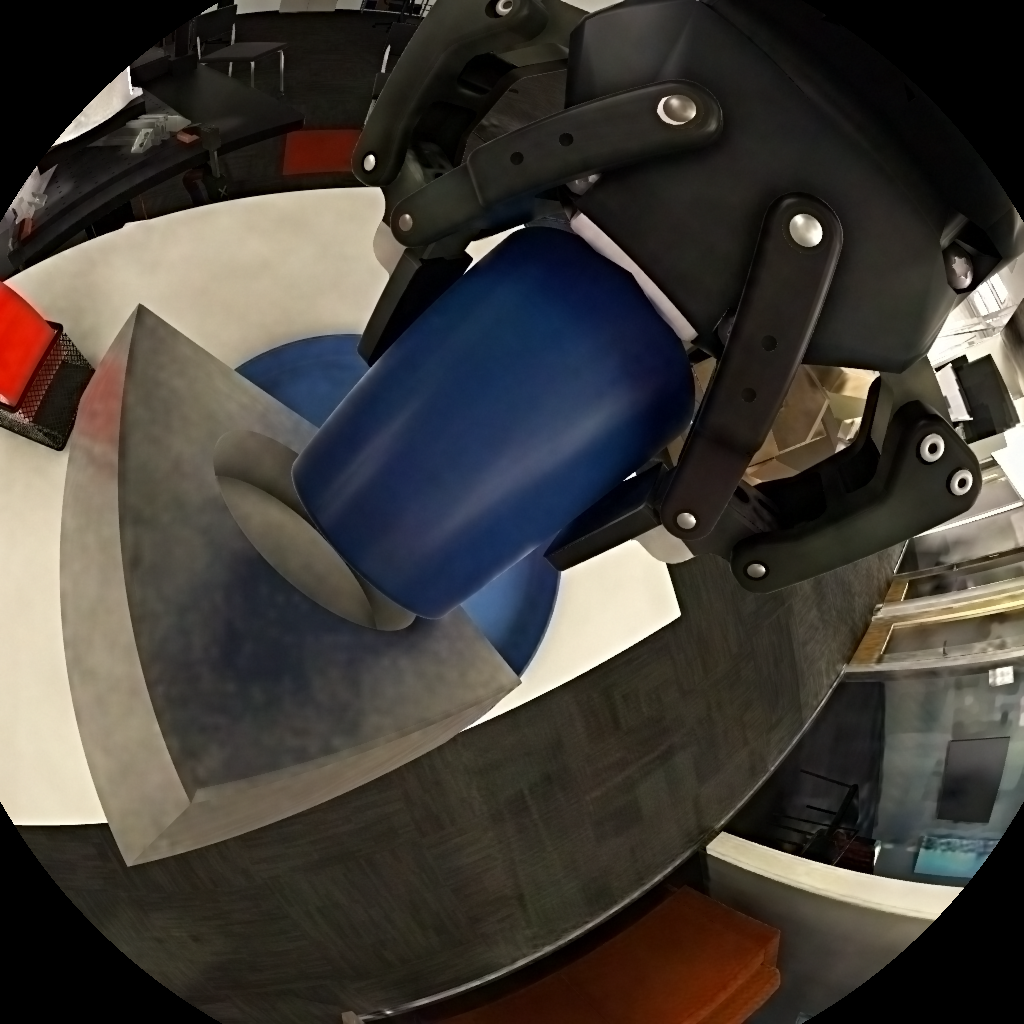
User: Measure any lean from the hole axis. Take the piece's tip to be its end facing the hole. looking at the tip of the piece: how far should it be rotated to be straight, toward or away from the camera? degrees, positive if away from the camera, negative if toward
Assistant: +5°

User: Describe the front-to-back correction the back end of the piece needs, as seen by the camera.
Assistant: Leaning toward the camera

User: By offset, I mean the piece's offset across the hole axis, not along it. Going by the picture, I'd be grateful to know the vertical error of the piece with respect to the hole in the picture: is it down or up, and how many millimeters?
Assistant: Down, 11.7 mm

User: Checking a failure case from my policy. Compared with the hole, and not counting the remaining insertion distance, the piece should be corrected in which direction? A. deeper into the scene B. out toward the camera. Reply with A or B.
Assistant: B

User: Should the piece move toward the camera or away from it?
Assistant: toward

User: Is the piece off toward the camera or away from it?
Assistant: away
